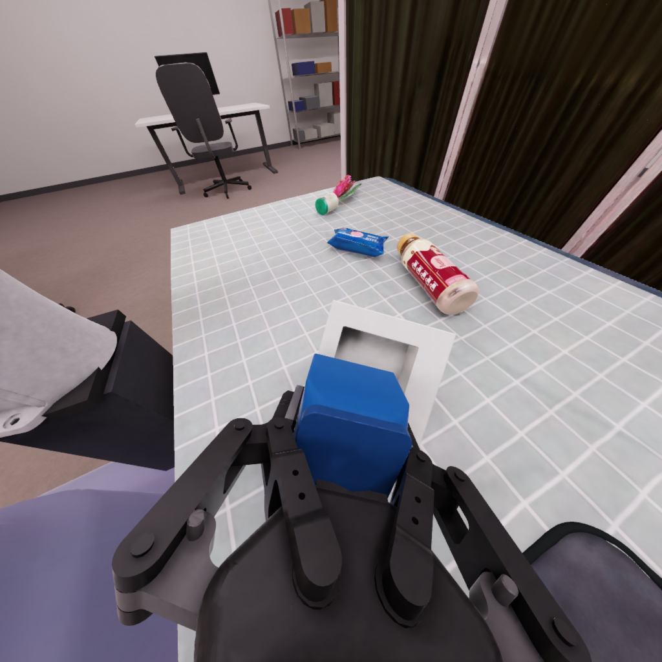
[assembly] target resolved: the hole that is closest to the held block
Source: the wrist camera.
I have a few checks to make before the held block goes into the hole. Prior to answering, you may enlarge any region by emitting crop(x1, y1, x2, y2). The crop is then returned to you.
crop(170, 240, 460, 530)
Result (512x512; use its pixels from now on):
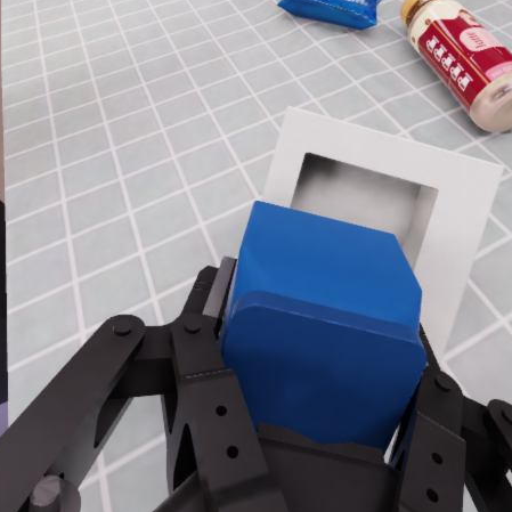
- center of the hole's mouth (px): [352, 235]
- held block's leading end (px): [306, 277]
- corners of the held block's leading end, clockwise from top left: [254, 199], [396, 234], [353, 347], [225, 317]
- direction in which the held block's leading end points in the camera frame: [0.04, -0.30, 0.95]
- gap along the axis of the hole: 11.3 mm
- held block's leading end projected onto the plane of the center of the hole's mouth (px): [306, 268]
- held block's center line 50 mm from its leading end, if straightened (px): [310, 337]
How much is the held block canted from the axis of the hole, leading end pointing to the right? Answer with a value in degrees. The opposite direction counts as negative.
+4
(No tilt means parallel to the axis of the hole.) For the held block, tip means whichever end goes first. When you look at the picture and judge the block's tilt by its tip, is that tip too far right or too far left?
The tip is too far right.
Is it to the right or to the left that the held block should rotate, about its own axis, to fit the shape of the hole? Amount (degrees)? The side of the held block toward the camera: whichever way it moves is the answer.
right, 1°
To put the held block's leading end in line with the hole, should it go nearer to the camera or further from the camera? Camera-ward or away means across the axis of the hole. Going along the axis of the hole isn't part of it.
nearer
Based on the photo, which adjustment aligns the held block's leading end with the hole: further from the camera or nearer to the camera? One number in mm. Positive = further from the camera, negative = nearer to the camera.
-9.7
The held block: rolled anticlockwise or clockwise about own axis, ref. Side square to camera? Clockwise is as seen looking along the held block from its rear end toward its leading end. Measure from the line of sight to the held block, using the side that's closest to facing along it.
clockwise
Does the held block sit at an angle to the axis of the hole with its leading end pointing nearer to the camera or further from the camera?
nearer
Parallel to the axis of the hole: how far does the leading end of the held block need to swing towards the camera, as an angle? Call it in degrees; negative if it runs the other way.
-13
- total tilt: 14°
